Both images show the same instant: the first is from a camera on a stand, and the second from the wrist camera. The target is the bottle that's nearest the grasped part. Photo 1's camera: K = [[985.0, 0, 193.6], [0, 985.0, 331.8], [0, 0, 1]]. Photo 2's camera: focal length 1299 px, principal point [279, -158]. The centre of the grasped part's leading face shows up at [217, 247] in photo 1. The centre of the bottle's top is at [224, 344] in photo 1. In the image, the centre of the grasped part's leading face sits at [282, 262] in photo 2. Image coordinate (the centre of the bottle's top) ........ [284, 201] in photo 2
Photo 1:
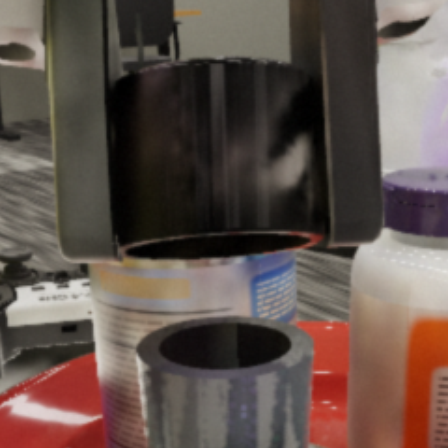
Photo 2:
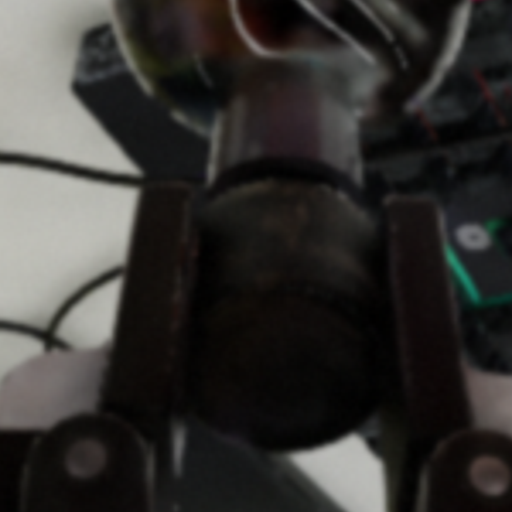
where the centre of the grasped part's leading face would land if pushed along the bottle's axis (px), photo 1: [220, 335]
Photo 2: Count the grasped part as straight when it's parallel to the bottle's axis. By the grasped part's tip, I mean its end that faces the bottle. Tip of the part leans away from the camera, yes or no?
Yes
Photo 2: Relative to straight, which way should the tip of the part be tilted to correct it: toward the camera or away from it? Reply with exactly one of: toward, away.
toward
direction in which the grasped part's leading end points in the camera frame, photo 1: [0.06, 1.00, -0.03]
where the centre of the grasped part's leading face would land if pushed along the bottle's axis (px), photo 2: [284, 187]
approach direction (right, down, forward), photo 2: [0.03, -0.66, 0.75]
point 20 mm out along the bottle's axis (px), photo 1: [219, 186]
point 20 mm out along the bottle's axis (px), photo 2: [280, 335]
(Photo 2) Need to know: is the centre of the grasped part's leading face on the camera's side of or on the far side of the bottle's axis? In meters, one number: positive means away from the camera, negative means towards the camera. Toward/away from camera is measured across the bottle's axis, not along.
-0.0035
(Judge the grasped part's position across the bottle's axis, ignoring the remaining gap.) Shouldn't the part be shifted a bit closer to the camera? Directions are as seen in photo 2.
No
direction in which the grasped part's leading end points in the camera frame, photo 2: [0.01, -0.35, 0.94]
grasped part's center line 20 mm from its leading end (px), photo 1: [207, 89]
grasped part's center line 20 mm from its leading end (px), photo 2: [281, 372]
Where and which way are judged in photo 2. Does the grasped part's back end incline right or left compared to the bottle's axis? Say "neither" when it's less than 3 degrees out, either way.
neither
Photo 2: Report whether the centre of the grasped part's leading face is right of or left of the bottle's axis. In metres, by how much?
left, 0.0001 m
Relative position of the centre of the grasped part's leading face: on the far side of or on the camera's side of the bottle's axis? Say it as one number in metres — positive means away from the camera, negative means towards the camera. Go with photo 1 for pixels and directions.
0.0035
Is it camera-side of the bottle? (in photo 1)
No.
